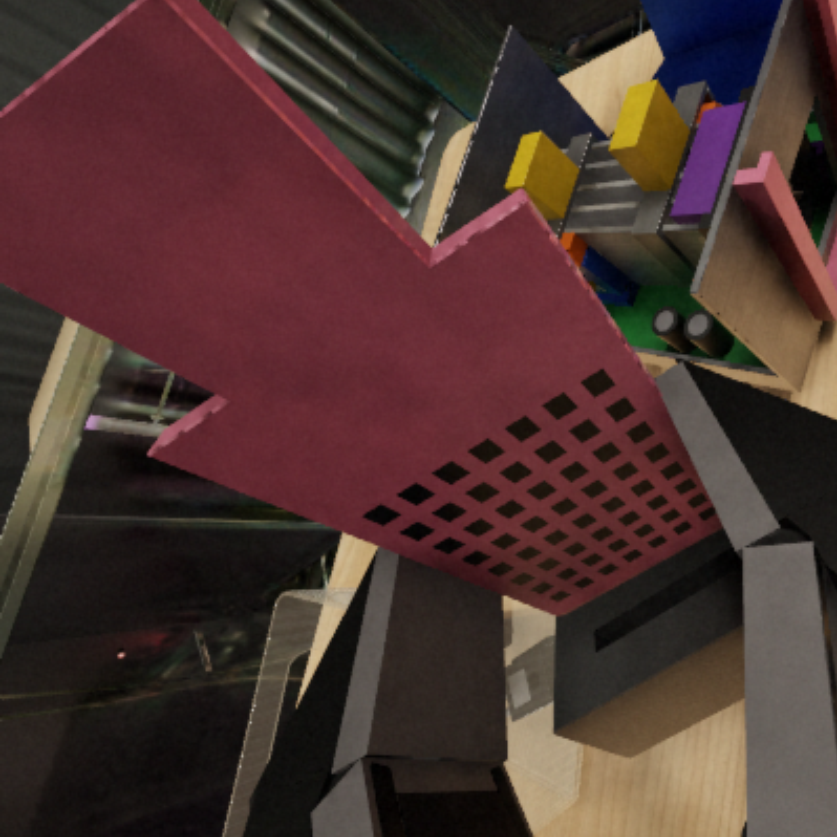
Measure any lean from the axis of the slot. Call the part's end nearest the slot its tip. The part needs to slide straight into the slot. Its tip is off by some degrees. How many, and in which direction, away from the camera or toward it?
14 degrees, away from the camera.

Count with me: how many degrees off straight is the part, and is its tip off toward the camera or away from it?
14 degrees, away from the camera.

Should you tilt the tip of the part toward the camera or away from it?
toward

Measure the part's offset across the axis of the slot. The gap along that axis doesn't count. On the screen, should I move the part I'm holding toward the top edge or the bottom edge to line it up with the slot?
bottom

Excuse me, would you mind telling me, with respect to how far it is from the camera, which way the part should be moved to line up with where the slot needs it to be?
Farther from the camera
